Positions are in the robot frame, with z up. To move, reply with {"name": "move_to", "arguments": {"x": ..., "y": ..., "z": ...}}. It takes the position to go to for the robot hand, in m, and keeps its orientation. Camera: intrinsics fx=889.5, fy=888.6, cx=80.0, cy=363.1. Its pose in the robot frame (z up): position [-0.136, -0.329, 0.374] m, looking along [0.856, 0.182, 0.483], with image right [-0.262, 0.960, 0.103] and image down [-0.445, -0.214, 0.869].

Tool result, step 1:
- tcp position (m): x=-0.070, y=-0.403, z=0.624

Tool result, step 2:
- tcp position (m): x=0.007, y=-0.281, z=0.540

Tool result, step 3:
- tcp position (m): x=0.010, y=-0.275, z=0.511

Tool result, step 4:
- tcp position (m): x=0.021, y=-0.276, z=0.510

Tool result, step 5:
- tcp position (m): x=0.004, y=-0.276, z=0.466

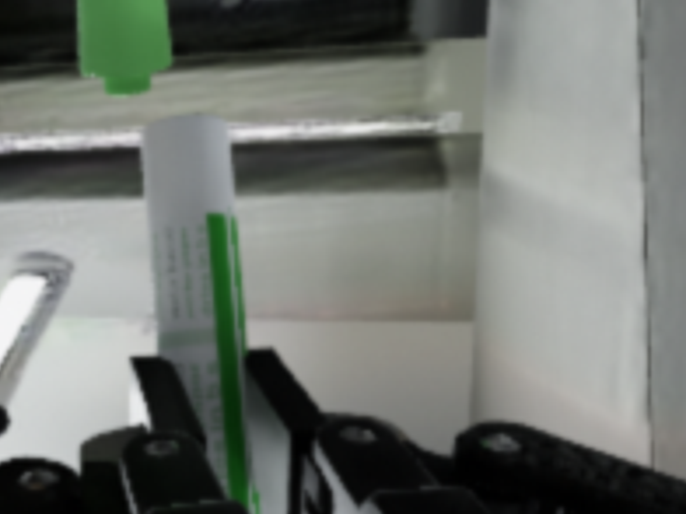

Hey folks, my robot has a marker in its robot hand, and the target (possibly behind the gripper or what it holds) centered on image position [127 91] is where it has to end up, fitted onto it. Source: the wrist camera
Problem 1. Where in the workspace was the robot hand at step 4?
x=0.021, y=-0.276, z=0.510

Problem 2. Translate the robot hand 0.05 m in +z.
{"name": "move_to", "arguments": {"x": 0.004, "y": -0.276, "z": 0.516}}
